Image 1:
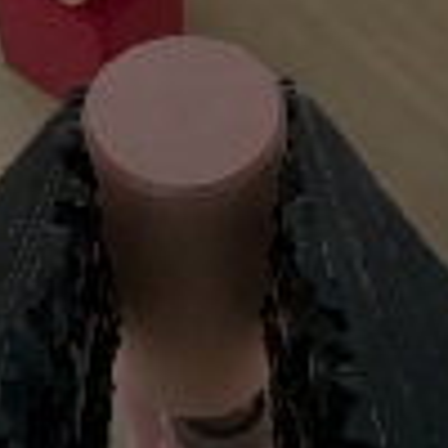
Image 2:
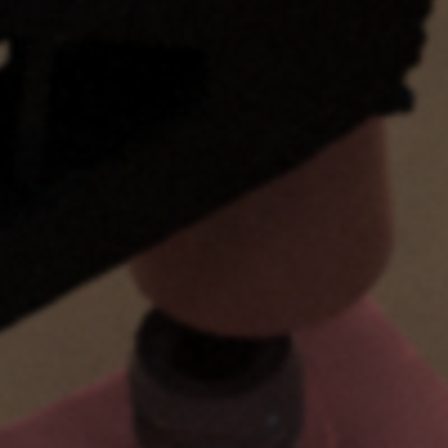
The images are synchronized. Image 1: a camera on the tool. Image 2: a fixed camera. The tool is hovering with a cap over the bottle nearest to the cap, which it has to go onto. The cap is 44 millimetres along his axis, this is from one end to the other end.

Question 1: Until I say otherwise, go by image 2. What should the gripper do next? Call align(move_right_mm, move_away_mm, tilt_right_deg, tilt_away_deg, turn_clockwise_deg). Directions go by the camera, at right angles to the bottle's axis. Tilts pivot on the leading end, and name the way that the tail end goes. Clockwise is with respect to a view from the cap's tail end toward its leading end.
align(-3.4, -3.4, 1, 1, 0)
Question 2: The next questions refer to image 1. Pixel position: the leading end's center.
[196, 345]
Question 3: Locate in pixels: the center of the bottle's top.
[221, 399]
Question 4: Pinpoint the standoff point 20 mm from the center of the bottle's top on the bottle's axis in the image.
[219, 322]
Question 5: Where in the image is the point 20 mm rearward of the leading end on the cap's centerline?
[191, 259]
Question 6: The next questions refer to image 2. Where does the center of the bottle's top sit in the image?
[213, 341]
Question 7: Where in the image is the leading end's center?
[258, 233]
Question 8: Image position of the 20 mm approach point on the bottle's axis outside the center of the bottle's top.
[195, 121]
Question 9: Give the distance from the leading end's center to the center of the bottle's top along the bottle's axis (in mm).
6.0
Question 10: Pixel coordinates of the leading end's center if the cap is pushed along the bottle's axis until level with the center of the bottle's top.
[263, 297]
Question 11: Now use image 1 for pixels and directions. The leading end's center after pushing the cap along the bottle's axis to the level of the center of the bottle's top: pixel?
[197, 367]
